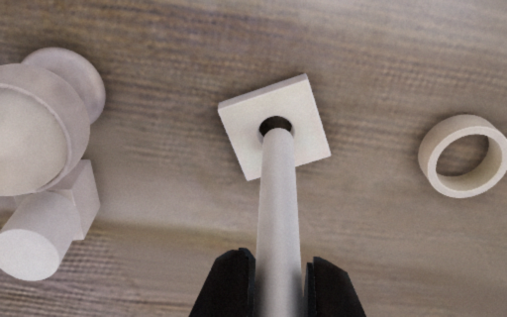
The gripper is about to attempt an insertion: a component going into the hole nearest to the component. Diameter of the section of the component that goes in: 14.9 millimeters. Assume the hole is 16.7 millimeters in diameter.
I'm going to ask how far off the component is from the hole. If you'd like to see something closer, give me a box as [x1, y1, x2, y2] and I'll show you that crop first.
[210, 110, 350, 250]
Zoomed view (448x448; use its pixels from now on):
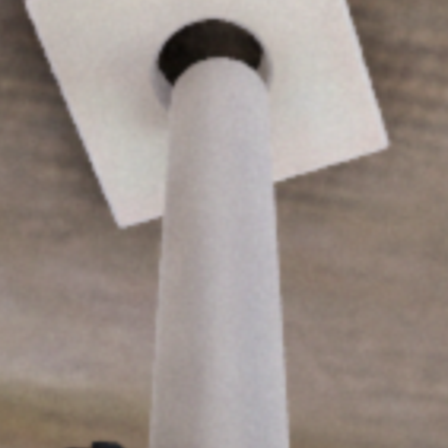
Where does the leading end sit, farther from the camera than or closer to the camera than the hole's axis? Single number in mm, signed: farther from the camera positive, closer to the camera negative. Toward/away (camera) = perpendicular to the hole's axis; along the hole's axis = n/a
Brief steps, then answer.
Leading end at (219,101), hole at (211,72)
Gap along the axis ≈ 3.4 mm
Pushed straight in, it lands at (218,91)
Its miss has a component of 19.5 px farther from the camera
Scale that way ≈ 5.87 px/mm
Offset = 19.5 / 5.87 = 3.3 mm
Answer: 3.3
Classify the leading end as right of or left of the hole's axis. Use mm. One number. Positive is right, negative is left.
0.6
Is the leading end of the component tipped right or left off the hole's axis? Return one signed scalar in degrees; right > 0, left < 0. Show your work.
Leading end at (219,101)
50 mm back along its center line: (224,287)
If it were straight, that would be at (241,283)
The difference has a component of 17.2 px left
At about 8.17 px/mm, that's 17.2 / 8.17 = 2.1 mm
Its back end leans asin(2.1 / 50) = 2° that way, so its leading end points right
Answer: 2
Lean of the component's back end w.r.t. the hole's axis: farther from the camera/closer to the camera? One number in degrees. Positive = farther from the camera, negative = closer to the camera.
0
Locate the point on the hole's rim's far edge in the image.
(217,122)
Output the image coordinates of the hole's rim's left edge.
(155,79)
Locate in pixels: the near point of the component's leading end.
(214,57)
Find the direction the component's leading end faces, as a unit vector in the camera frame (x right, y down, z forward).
[0.03, -0.49, 0.87]
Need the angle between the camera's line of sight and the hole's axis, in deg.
26 degrees
